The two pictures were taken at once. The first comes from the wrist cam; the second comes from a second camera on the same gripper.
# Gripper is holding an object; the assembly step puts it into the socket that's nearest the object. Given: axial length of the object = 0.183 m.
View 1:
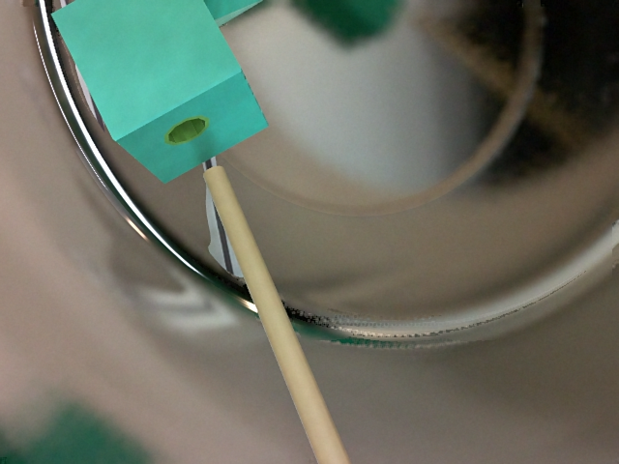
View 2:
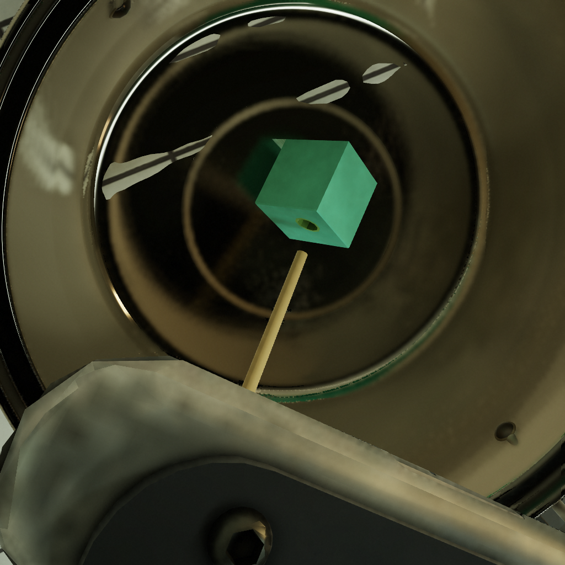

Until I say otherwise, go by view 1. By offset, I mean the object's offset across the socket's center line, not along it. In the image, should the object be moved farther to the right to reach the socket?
No
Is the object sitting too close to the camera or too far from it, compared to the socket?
Too close
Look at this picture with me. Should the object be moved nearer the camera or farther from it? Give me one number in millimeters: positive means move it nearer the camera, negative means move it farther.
-2.8 mm
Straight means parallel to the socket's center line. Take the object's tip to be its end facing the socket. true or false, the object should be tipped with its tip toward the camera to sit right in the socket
true
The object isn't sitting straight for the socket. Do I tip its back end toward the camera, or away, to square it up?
Away
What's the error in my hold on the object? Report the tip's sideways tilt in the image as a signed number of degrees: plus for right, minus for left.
5°
